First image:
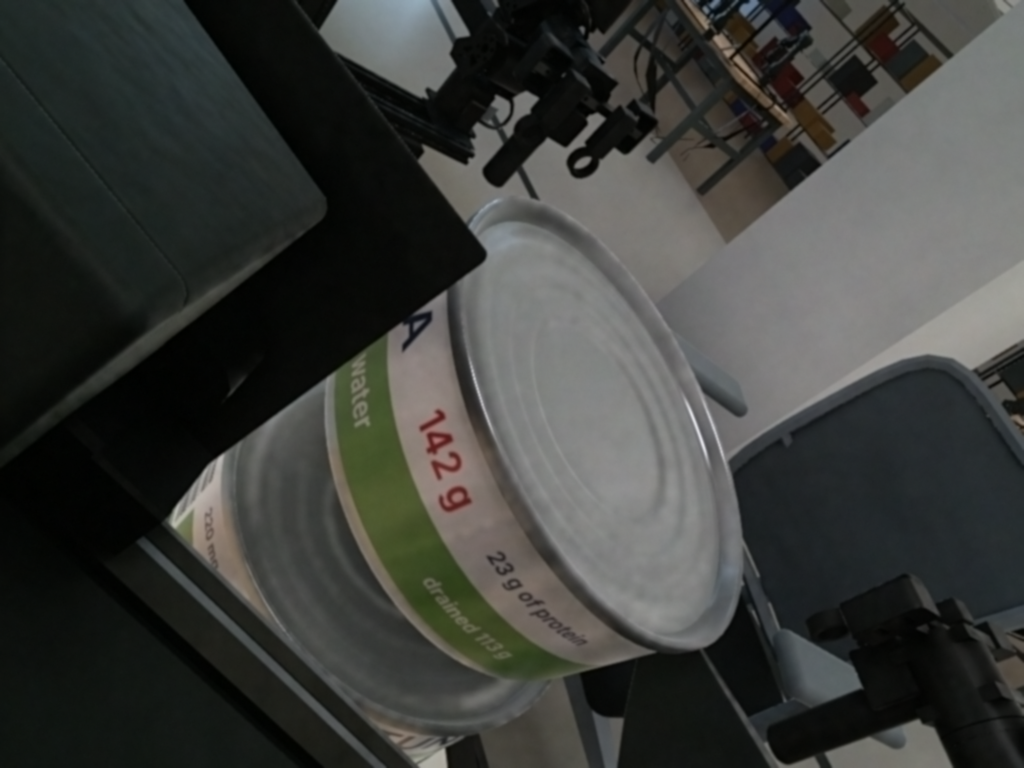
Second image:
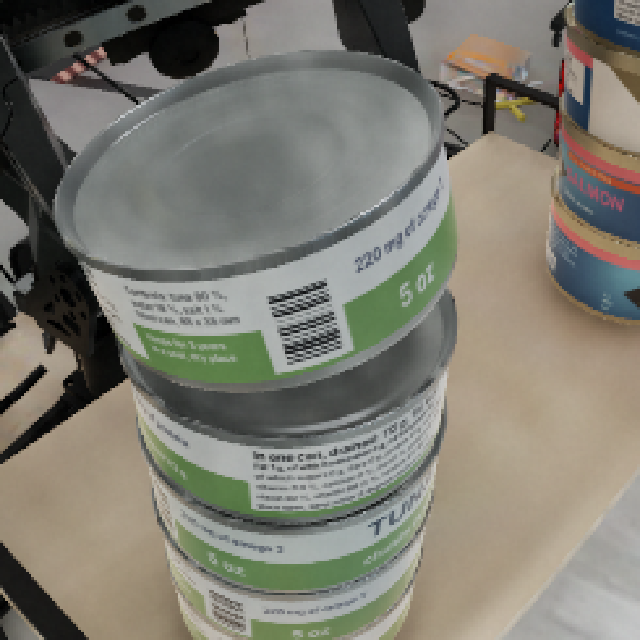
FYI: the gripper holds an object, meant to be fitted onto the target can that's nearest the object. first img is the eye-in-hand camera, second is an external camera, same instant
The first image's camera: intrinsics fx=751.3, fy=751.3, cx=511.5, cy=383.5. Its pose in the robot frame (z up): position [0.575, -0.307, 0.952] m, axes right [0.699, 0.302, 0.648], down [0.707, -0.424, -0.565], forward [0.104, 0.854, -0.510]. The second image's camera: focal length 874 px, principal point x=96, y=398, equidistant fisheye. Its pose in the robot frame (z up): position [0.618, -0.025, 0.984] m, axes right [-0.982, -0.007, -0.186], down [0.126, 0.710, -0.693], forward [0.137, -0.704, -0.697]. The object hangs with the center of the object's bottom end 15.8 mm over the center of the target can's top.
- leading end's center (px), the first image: x=481, y=471
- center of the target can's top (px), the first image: x=424, y=518
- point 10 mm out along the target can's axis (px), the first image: x=453, y=494
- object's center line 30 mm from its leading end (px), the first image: x=601, y=414
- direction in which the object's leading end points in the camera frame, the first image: [-0.76, 0.40, 0.51]
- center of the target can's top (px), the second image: x=285, y=309
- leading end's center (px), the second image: x=282, y=269
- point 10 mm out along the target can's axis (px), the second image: x=284, y=277
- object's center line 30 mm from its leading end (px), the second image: x=247, y=161
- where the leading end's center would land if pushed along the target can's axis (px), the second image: x=285, y=321
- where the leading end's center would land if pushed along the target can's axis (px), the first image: x=435, y=508

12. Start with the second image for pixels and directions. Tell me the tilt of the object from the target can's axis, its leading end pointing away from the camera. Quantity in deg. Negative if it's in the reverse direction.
-1

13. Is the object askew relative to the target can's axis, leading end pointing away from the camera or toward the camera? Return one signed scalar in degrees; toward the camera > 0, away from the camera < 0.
+1

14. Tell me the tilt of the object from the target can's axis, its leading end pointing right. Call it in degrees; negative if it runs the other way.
+11

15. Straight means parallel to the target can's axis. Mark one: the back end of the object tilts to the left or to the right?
left

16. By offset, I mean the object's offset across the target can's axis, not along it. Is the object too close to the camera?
Yes.

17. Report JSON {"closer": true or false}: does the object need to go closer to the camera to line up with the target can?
{"closer": false}

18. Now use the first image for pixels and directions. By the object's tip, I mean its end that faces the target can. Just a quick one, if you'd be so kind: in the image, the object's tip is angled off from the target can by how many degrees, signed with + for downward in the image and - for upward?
-11°

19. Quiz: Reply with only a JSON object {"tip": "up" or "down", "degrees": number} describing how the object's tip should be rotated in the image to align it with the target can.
{"tip": "down", "degrees": 11}
